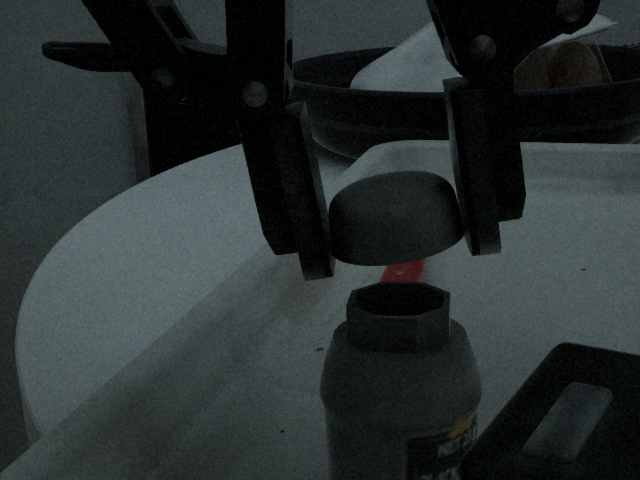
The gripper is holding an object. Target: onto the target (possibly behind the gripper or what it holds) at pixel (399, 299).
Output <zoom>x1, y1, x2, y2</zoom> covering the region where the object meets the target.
<zoom>310, 180, 510, 380</zoom>
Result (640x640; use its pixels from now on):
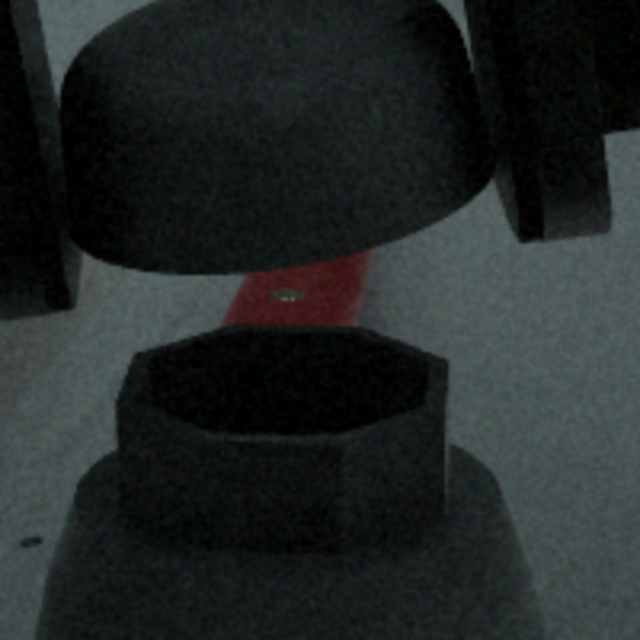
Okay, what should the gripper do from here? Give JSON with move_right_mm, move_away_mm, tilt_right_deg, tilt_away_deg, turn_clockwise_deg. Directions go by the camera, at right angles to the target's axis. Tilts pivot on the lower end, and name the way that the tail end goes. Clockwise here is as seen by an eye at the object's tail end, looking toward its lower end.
{"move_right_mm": 0.2, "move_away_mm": -1.7, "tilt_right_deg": 8, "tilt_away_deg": 3, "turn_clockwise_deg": 0}
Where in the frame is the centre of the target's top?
(284, 381)
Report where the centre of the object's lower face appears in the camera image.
(279, 186)
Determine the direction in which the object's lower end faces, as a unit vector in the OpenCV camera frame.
[0.18, 0.92, 0.34]
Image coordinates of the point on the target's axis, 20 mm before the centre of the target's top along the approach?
(280, 115)
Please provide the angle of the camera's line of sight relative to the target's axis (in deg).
68.7
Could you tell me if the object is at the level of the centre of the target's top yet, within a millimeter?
No
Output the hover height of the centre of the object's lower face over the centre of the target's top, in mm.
14
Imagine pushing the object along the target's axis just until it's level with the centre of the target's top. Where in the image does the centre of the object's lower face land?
(282, 372)
